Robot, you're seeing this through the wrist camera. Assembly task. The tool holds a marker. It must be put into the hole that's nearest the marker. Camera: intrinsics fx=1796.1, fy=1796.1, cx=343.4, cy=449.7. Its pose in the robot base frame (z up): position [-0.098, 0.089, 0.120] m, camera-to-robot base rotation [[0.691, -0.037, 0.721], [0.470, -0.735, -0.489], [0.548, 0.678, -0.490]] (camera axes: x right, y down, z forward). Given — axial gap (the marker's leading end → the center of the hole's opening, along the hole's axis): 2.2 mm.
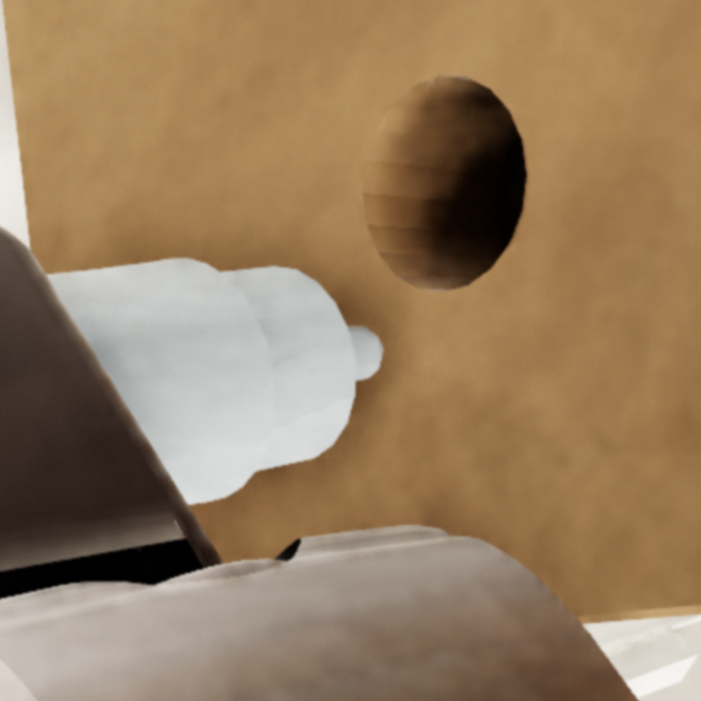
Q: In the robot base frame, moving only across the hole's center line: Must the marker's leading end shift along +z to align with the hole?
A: No
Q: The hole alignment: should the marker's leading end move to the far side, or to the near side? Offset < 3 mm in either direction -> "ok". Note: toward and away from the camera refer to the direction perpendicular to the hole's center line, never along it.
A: ok
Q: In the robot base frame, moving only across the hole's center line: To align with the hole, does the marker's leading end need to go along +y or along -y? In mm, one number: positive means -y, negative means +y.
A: -8.2
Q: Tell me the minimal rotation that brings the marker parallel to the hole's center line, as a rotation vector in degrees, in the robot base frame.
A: [0, -5, -5]
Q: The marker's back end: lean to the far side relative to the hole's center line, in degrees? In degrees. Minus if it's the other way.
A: -1
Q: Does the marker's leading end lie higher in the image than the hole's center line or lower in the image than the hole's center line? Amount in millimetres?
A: 8.7 mm lower
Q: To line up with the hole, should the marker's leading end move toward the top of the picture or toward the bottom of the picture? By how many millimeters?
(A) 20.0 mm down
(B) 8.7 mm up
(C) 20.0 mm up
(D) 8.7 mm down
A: B
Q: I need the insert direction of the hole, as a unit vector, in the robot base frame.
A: [1.00, 0.00, 0.00]
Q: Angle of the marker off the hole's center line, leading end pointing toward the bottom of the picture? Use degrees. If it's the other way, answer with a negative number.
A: -6
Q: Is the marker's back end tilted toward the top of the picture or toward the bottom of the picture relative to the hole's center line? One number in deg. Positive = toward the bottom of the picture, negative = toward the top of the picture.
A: 6
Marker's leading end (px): (374, 350)
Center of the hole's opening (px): (441, 184)
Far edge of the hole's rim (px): (362, 183)
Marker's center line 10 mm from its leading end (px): (233, 372)
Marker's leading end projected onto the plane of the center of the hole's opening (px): (402, 350)
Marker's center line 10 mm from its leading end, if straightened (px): (231, 349)
